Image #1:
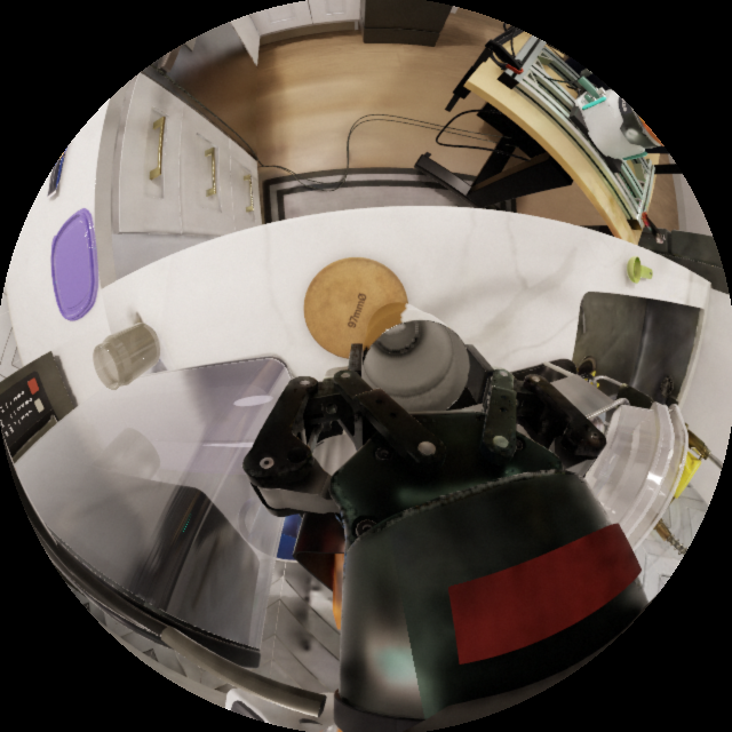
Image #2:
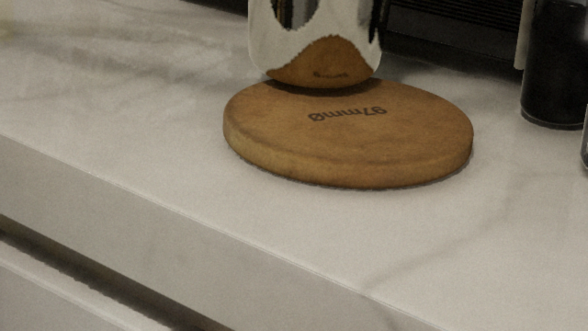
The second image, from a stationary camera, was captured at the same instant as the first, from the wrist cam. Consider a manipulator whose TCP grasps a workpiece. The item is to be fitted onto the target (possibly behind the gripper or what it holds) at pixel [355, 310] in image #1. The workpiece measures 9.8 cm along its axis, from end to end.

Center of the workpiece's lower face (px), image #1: x=396, y=329
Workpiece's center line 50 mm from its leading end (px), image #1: x=404, y=347
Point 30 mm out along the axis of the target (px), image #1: x=355, y=317
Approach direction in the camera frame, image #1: [-0.03, -0.39, 0.92]
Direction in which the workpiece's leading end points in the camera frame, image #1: [-0.02, -0.40, 0.91]
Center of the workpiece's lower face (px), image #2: x=312, y=71
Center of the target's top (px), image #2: x=348, y=114
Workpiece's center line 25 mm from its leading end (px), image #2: x=317, y=15
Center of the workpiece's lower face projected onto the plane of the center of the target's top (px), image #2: x=312, y=78
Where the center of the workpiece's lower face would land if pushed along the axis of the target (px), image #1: x=395, y=329

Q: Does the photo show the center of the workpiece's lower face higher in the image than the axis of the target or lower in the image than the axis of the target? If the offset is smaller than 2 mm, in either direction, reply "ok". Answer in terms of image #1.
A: Lower

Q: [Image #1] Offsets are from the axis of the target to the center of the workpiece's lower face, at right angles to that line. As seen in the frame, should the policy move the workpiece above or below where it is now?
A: Above

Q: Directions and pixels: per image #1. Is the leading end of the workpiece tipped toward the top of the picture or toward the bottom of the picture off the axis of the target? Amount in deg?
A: Up, 1°

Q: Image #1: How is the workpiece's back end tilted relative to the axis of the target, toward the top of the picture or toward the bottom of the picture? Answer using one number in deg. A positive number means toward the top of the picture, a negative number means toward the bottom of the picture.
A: -1

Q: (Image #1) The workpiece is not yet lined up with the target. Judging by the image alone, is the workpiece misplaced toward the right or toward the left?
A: Toward the right

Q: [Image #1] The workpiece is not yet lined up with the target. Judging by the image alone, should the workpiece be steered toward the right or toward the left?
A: Toward the left

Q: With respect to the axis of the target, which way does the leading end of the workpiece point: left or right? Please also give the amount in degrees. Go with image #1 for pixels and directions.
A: Right, 1°
